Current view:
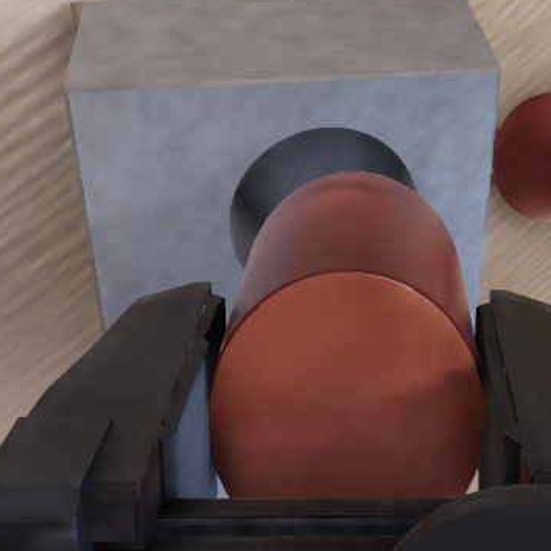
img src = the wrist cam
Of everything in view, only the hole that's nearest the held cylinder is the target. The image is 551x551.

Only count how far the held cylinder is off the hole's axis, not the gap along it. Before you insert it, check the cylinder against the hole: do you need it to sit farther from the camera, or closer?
Farther
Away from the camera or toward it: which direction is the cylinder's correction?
Away from the camera.
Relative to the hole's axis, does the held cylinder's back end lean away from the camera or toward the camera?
toward
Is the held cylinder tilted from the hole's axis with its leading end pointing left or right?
right
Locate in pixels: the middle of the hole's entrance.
(325, 221)
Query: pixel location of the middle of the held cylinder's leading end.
(354, 291)
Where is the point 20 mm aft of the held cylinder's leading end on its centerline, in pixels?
(353, 348)
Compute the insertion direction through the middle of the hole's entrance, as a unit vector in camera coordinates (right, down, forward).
[-0.14, -0.52, 0.84]
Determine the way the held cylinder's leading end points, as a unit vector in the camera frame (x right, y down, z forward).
[-0.02, -0.26, 0.97]
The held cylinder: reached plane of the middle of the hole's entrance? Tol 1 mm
no
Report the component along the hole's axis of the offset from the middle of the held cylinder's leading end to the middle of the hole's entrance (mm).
30.9
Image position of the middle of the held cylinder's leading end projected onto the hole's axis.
(342, 331)
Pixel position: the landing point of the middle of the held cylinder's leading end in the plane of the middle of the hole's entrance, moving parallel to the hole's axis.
(334, 185)
